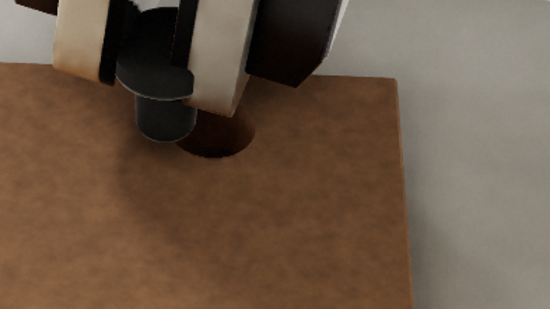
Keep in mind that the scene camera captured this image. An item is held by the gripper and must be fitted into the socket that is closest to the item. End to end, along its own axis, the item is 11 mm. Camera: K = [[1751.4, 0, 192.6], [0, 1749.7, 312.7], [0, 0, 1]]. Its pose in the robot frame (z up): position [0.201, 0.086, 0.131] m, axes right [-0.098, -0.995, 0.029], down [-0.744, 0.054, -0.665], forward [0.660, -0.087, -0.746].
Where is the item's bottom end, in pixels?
[165, 125]

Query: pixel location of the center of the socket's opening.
[212, 126]

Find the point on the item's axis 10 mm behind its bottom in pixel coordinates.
[167, 47]

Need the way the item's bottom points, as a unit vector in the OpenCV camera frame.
[-0.02, 0.65, 0.76]

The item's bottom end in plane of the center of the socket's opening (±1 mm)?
yes

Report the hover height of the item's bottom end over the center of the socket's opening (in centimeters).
0.1 cm

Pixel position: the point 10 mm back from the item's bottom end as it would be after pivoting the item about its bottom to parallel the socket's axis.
[167, 46]

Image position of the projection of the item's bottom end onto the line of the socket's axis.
[212, 122]

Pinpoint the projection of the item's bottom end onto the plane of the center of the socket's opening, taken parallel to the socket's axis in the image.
[165, 129]

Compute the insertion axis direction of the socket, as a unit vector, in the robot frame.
[0.00, 0.00, -1.00]

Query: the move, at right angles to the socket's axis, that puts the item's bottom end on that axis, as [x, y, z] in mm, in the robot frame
[0.2, -4.6, 0.0]

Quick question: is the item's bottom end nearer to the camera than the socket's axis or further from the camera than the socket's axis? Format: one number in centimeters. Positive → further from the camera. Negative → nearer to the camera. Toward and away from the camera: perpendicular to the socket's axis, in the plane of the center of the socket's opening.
-0.1

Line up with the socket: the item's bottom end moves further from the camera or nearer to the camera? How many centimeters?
further, 0.1 cm

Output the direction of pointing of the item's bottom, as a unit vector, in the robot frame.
[0.02, -0.01, -1.00]

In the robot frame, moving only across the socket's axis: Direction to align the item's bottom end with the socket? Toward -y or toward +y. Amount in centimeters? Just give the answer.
-y, 0.5 cm

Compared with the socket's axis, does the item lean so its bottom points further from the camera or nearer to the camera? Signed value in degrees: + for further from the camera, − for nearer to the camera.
1
